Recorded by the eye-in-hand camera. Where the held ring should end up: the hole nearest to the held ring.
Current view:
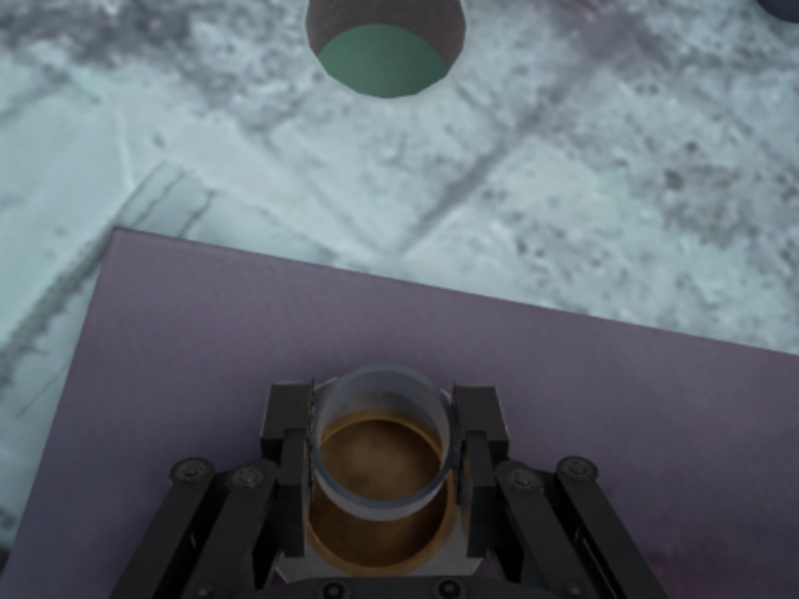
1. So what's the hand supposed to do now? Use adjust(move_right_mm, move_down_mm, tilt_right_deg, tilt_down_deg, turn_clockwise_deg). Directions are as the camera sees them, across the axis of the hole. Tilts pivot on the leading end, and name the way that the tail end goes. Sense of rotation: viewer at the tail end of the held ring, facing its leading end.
adjust(-0.5, 8.7, 1, 11, 0)

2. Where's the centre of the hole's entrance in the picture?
[377, 492]

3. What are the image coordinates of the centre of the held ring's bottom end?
[381, 450]

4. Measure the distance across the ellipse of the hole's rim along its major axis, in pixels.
155 px

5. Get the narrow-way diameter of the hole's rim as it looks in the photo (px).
150 px

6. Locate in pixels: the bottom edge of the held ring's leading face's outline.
[381, 521]

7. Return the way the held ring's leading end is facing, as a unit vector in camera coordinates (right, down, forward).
[-0.05, 0.40, 0.91]

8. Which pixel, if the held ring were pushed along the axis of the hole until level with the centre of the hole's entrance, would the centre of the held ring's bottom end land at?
[380, 451]

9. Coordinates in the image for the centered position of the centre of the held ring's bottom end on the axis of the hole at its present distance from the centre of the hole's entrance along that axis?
[378, 492]

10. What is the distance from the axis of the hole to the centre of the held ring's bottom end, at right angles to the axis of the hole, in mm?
8.7 mm
